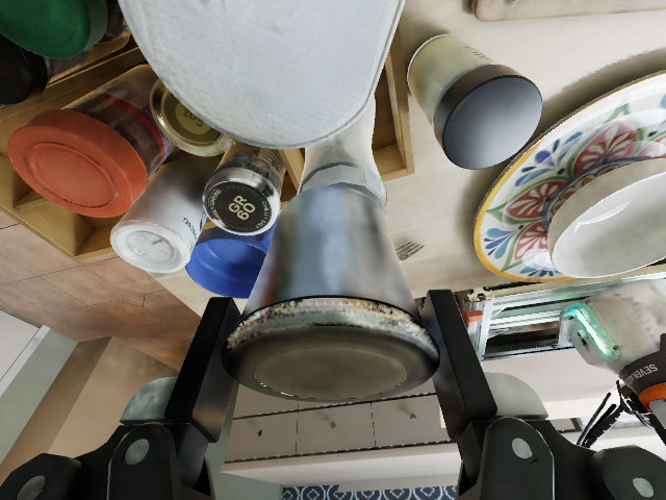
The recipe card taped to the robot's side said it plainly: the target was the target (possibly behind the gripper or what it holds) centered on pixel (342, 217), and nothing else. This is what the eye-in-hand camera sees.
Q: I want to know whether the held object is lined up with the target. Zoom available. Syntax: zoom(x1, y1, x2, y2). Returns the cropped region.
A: zoom(170, 130, 500, 460)
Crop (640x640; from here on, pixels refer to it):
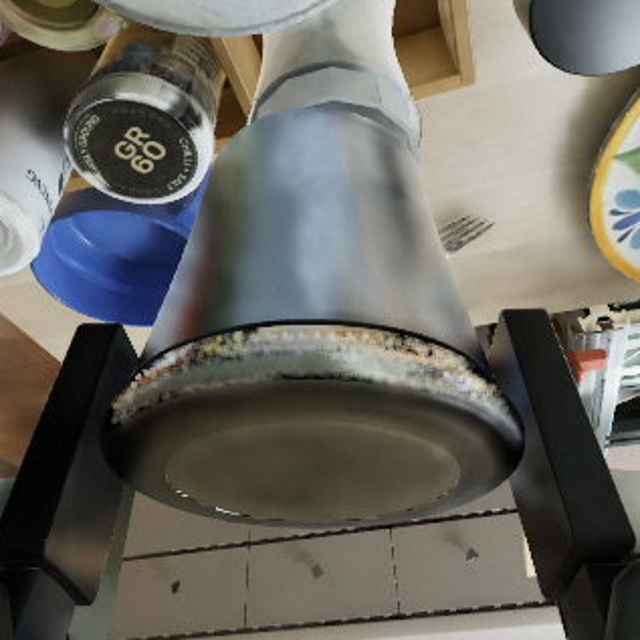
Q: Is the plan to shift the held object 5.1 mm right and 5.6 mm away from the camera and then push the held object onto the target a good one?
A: Yes. It's already straight, so go ahead.
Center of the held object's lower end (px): [315, 194]
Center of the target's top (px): [334, 169]
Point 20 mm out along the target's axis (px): [338, 225]
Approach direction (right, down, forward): [-0.02, -0.72, 0.69]
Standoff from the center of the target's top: 15.1 mm
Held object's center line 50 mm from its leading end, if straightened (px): [318, 395]
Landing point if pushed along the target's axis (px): [314, 153]
